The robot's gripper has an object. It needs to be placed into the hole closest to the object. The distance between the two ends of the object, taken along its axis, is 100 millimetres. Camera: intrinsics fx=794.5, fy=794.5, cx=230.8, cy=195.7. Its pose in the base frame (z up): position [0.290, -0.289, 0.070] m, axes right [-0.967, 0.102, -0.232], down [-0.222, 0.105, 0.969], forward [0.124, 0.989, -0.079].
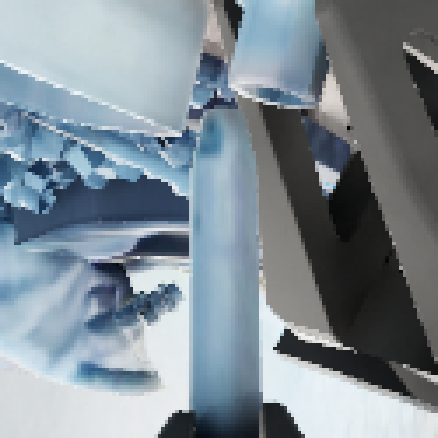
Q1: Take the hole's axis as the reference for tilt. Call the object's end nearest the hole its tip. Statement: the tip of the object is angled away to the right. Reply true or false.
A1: false
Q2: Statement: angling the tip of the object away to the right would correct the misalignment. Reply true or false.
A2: true
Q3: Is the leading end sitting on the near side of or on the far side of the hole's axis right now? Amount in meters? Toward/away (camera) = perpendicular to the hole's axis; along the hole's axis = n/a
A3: Can't tell exactly from this view: somewhere between 0.0060 m to the near side and 0.0050 m to the far side. A closer look or another angle would help.
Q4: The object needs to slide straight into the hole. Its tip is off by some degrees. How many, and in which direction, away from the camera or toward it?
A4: 12 degrees, away from the camera.
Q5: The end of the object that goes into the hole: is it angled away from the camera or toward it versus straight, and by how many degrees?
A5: Away from the camera, 12°
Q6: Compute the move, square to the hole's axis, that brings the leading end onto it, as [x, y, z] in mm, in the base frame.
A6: [-7.0, 0.6, 0.0]
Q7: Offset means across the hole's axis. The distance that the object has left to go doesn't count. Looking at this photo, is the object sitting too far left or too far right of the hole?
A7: It's sitting too far left.
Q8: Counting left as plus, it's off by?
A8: 7.0 mm
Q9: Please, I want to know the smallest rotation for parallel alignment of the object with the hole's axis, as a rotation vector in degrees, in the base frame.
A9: [-10, 15, 0]
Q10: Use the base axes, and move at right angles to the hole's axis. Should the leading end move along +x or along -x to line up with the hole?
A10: -x
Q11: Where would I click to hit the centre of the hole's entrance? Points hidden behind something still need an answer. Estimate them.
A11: [273, 95]
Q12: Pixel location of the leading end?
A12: [223, 114]
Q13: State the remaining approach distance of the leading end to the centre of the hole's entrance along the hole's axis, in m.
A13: 0.0050 m
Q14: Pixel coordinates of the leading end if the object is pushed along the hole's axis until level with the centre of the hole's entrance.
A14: [230, 85]
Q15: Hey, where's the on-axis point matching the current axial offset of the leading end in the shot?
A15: [266, 124]
